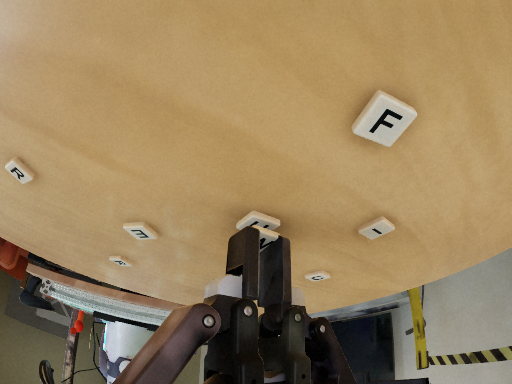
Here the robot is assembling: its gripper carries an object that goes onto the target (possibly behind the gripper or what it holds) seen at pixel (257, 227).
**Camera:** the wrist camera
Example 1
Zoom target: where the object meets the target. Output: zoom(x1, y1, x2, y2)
zoom(190, 190, 290, 290)
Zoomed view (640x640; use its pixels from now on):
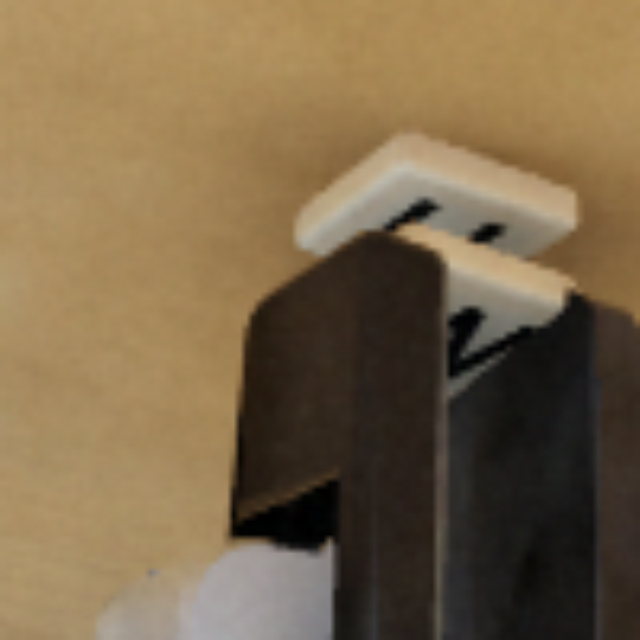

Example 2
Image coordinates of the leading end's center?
(433, 301)

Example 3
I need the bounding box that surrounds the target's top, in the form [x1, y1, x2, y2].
[288, 164, 586, 305]

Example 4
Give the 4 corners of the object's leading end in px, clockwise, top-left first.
(287, 325), (408, 213), (581, 275), (455, 376)

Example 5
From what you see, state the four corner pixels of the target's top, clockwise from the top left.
(288, 249), (403, 164), (586, 230), (460, 305)

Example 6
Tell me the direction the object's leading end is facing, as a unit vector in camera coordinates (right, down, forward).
[-0.09, -0.71, 0.70]

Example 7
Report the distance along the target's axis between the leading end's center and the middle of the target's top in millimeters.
4.2 mm

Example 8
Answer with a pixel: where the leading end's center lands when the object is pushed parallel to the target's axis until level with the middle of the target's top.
(434, 259)

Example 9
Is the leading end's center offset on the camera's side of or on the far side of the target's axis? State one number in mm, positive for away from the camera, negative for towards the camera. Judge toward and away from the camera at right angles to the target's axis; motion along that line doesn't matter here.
3.6

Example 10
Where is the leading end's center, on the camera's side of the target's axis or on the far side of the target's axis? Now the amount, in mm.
3.6 mm to the far side

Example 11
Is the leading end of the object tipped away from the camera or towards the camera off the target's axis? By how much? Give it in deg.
8.8° away

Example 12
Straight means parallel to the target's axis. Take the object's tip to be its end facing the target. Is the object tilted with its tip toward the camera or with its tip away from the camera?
It's tilted 8.8° with its tip away from the camera.

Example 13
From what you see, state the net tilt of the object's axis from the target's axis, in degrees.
11.3
